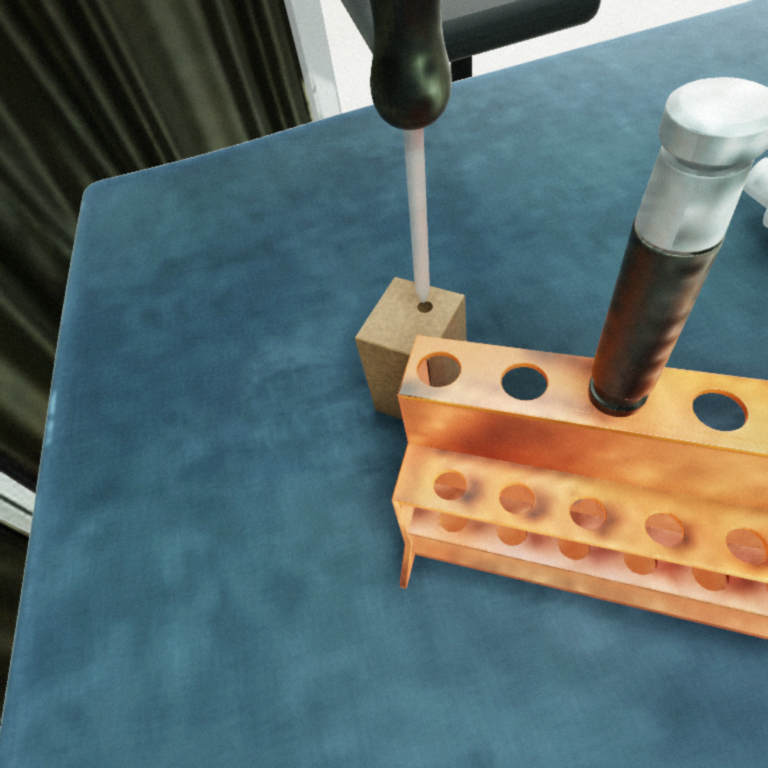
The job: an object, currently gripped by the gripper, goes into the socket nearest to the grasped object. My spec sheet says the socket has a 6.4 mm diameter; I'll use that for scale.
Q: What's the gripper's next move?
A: Tilt the object's tail end 2° left and 4° away from the camera, pivoting on its leading end. Then push it straight in.
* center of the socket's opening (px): (425, 306)
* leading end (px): (423, 300)
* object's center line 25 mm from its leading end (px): (420, 255)
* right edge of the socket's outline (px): (432, 305)
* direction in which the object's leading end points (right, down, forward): [0.10, 0.51, 0.85]
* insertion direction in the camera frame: [0.14, 0.57, 0.81]
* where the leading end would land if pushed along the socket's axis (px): (423, 306)
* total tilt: 5°
